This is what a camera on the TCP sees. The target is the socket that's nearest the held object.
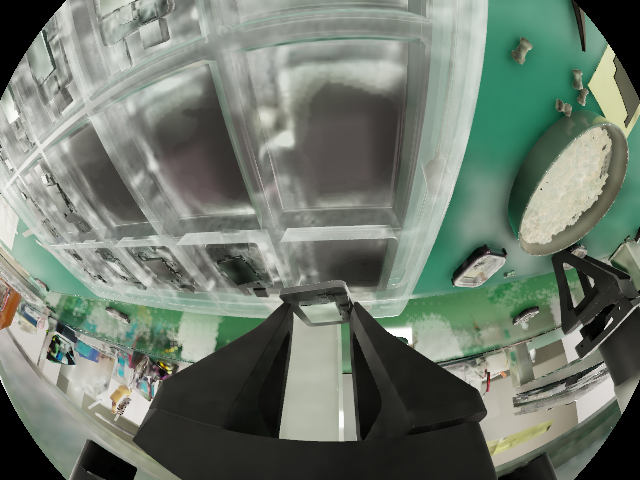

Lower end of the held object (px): (323, 304)
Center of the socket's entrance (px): (340, 284)
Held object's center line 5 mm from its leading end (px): (323, 313)
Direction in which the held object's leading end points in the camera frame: [0.03, -0.74, 0.67]
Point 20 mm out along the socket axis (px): (341, 322)
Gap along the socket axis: 9 mm
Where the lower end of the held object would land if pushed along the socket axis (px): (323, 286)
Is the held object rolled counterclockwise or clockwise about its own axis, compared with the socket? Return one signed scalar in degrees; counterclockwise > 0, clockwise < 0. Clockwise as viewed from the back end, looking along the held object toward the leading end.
14
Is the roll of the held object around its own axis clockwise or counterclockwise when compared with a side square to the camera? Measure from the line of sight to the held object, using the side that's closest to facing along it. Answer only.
Counterclockwise
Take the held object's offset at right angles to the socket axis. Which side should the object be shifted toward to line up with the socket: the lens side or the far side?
the lens side
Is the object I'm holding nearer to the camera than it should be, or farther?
It's farther than it should be.
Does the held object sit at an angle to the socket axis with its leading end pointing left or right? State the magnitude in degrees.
0 deg
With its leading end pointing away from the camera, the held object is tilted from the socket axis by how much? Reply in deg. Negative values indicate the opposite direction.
1
